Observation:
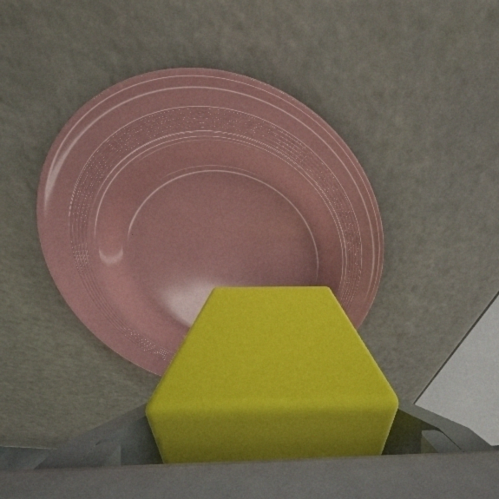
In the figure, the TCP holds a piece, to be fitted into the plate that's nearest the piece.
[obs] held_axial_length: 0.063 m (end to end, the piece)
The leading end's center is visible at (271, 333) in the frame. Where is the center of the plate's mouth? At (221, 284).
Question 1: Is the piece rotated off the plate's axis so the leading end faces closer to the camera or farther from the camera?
Farther
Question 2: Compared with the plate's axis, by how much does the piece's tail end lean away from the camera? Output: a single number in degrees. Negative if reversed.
-3
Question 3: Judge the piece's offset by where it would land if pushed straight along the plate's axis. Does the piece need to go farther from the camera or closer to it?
Closer to the camera, by 12 mm.
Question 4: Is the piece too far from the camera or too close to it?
Too far from the camera, by 12 mm.
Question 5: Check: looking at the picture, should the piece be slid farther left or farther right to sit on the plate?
Farther left
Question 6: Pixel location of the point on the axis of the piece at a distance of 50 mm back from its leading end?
(273, 429)
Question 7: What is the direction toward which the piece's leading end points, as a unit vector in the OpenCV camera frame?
[-0.04, -0.39, 0.92]
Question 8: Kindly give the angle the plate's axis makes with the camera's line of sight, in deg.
31°
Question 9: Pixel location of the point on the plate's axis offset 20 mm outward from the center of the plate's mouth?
(213, 301)
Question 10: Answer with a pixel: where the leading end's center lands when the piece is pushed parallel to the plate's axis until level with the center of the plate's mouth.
(271, 308)
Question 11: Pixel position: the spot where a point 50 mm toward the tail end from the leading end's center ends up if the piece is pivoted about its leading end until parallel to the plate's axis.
(272, 434)
